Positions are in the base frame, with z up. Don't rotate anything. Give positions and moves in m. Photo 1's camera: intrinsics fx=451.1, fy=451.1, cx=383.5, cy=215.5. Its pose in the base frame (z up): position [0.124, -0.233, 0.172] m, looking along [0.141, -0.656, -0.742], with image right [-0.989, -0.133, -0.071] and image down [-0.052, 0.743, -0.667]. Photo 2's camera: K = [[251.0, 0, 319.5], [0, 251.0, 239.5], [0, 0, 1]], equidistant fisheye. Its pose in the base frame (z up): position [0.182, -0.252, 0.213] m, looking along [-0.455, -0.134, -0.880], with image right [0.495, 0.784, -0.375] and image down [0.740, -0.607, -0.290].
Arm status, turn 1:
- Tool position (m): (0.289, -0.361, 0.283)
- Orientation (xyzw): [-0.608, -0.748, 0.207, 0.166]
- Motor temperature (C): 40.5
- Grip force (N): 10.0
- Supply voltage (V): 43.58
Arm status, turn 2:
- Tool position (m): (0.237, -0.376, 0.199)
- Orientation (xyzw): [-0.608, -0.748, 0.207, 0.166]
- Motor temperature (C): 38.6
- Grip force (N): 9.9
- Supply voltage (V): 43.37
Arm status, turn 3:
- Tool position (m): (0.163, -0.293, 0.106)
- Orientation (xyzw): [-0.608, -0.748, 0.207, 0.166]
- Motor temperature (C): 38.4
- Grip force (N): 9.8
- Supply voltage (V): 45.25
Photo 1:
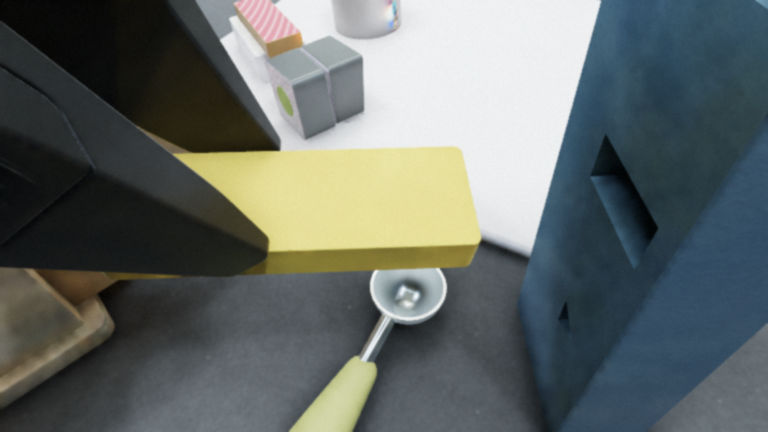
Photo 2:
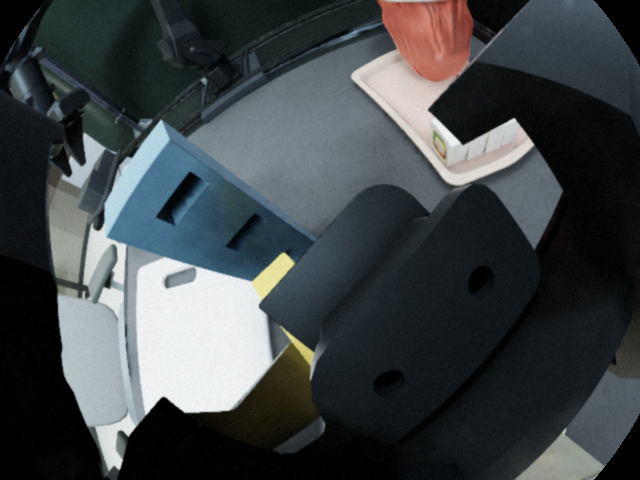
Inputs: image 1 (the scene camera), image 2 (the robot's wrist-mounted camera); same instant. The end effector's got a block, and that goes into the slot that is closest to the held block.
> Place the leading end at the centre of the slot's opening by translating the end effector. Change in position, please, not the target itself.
(-0.032, -0.004, 0.000)
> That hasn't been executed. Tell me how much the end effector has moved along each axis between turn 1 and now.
(-0.126, 0.068, -0.177)
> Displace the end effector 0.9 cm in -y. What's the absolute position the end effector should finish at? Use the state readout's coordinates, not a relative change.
(0.163, -0.302, 0.106)
